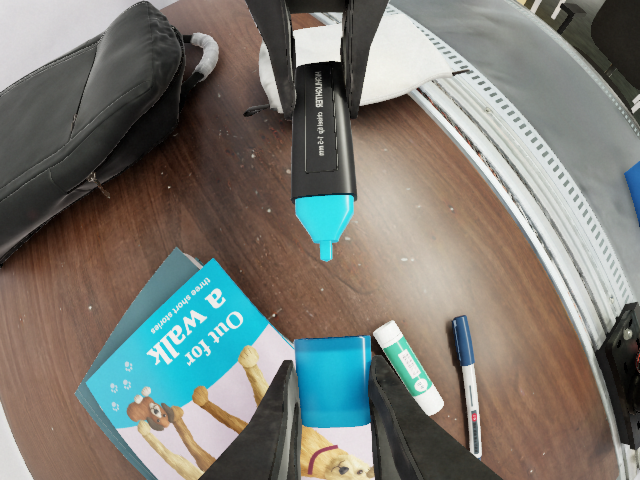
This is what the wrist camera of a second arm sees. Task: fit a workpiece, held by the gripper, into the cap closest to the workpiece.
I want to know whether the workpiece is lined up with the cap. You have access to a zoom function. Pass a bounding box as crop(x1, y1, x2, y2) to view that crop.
crop(240, 170, 430, 360)
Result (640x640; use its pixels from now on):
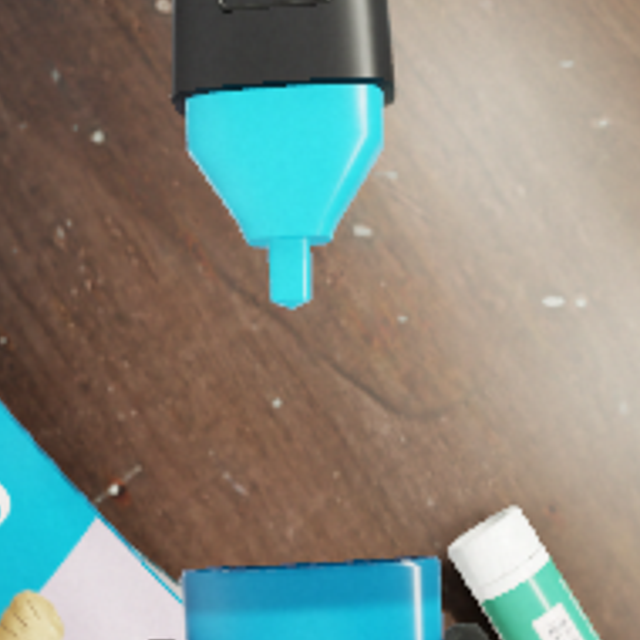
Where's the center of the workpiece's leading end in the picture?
(291, 308)
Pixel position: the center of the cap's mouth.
(310, 565)
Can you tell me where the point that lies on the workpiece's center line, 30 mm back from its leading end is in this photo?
(283, 65)
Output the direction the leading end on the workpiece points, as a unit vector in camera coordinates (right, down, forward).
[0.03, 0.98, -0.19]
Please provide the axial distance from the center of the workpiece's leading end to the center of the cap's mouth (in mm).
29.4 mm
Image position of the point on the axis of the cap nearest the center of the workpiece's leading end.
(295, 296)
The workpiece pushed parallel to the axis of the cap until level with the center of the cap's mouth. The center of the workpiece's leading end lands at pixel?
(305, 563)
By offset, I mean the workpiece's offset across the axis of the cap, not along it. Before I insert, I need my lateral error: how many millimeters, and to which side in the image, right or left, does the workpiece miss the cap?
0.6 mm, left
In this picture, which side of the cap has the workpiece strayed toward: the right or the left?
It has strayed toward the left.
